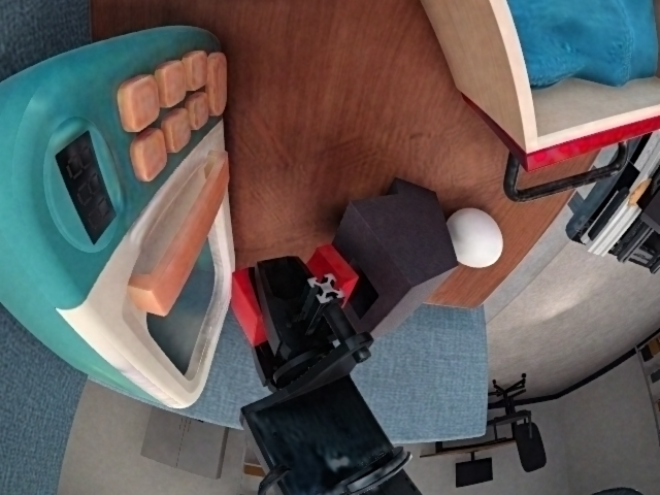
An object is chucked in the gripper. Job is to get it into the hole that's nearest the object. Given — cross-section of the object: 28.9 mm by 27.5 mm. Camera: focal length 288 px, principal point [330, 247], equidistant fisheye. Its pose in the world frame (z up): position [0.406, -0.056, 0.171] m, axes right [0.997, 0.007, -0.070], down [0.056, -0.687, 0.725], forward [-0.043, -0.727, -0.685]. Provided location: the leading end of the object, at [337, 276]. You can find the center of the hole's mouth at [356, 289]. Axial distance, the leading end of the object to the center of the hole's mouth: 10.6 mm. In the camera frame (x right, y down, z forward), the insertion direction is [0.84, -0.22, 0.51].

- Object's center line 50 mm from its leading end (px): [259, 304]
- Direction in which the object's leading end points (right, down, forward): [0.78, -0.23, 0.58]
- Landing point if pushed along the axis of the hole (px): [351, 271]
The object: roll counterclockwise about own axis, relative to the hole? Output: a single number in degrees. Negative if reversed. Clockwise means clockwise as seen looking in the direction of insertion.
6
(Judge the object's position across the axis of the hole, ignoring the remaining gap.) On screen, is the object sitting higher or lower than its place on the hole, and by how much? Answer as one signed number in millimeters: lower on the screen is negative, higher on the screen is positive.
+11.3 mm
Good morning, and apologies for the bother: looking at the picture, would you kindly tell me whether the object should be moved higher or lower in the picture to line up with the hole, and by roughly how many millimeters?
Lower, by 11.3 mm
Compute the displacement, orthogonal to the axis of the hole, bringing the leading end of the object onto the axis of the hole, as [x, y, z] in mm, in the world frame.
[3.7, -7.1, 8.0]
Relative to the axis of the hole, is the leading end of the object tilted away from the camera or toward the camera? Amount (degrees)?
Away, 5°
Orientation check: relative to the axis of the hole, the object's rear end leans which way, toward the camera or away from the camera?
Toward
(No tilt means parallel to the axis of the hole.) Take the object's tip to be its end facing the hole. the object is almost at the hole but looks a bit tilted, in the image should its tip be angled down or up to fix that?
its tip should be angled down.
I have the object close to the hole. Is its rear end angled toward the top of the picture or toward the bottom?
Bottom
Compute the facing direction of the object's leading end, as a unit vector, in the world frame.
[0.74, -0.26, -0.62]
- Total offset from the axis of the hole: 11.4 mm
